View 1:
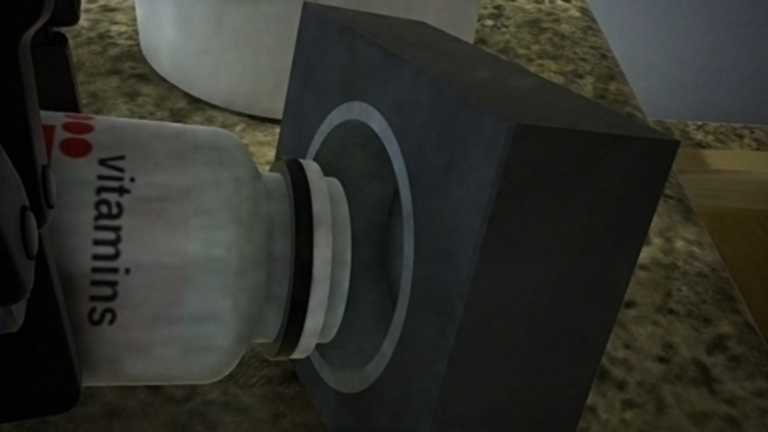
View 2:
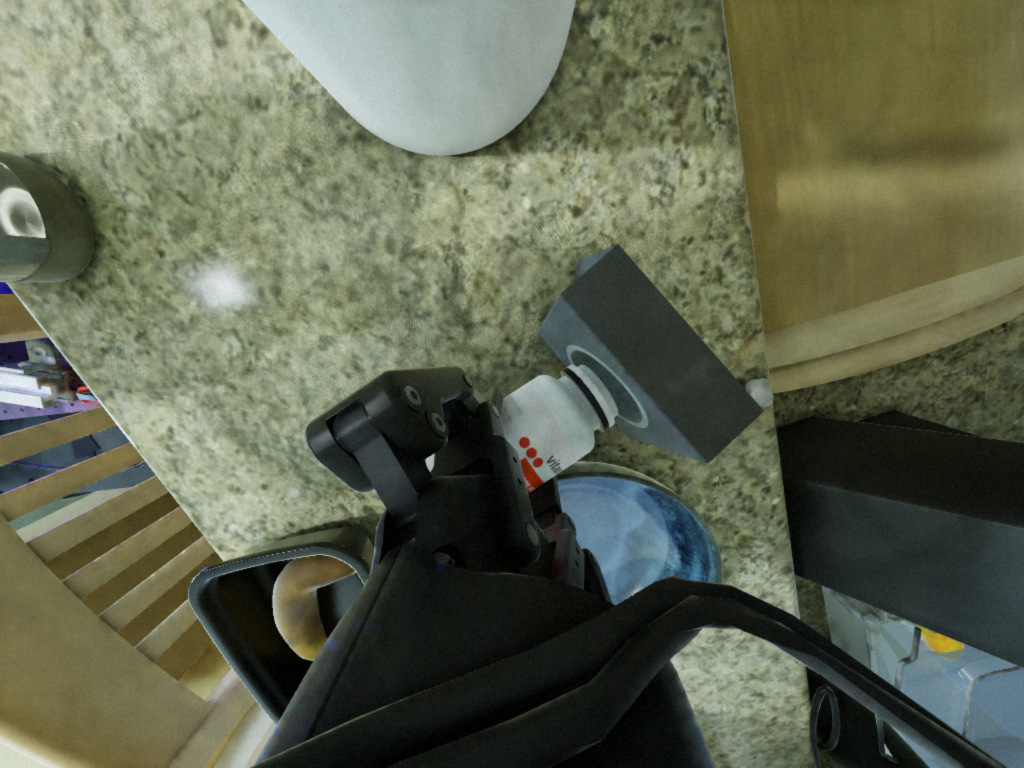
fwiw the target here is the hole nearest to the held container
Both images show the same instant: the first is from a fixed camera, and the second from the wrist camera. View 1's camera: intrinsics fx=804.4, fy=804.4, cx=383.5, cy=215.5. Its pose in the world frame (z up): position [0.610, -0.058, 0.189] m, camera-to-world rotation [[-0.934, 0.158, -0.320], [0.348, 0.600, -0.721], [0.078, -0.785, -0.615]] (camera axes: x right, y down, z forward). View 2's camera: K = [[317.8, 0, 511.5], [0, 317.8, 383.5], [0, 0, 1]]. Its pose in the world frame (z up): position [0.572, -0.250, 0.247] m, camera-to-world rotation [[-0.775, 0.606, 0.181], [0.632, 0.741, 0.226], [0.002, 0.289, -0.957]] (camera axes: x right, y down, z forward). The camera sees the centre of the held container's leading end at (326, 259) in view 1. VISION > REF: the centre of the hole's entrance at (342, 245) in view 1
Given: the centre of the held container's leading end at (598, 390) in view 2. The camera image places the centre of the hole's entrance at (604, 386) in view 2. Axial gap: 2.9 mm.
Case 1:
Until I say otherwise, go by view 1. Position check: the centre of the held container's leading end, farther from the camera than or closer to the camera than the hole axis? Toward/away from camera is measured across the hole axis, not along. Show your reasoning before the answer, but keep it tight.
View 1: leading end at (326, 259), hole at (342, 245)
View 2: leading end at (598, 390), hole at (604, 386)
Let g be the gap along the axis, d the offset away from view 1's camera, and s the offset downward in view 1
s ≈ 2.8 mm
In view 1 it looks 3.2 mm out along the axis: 0.91 g + 0.41 d = 3.2
In view 2 it looks -0.8 mm across the axis (down is positive): -0.97 d + 0.25 s = -0.8
Solving: g = 2.8 mm, d = 1.5 mm
Answer: farther

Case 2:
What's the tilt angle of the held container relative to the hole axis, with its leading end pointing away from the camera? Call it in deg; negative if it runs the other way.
-8
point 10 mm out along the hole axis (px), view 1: (297, 244)
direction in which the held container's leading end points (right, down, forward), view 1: [0.94, 0.06, 0.33]
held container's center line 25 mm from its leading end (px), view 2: (560, 414)
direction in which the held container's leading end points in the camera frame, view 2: [0.83, -0.55, 0.02]
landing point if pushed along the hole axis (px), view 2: (602, 386)
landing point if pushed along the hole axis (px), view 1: (339, 259)
